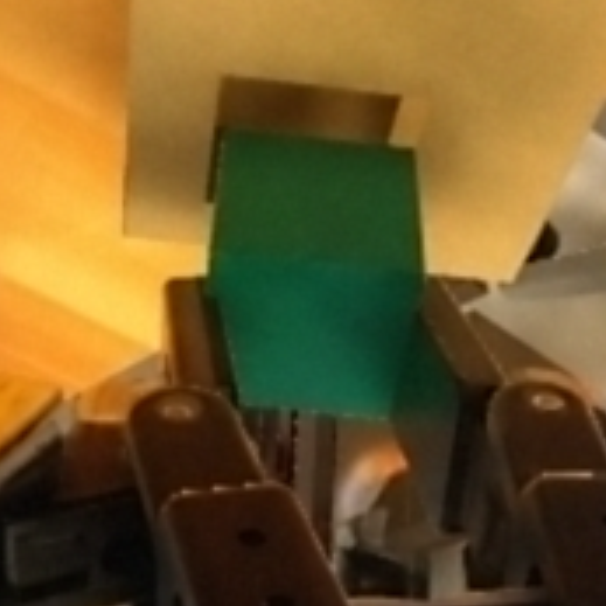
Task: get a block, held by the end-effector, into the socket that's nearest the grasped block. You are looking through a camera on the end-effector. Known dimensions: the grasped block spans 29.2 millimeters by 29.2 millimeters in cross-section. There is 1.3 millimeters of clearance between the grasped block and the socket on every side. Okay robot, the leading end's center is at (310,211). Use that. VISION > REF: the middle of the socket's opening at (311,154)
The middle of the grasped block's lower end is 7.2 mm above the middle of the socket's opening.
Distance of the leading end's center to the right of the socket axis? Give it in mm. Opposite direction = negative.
0.1
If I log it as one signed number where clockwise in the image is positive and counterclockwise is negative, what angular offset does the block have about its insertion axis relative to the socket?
-3°
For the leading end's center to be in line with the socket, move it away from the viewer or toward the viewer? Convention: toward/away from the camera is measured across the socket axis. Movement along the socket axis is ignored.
Toward
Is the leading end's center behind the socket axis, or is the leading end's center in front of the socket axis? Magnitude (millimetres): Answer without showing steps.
5.4 mm behind
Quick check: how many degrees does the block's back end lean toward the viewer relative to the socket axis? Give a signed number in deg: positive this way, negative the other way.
15
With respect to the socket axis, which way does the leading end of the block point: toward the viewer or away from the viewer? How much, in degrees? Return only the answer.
15° away
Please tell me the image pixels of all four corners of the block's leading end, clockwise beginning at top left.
(224,126), (416,145), (387,289), (213,271)
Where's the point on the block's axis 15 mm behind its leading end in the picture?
(308,274)
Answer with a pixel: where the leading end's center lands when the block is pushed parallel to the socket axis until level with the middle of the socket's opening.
(311,176)
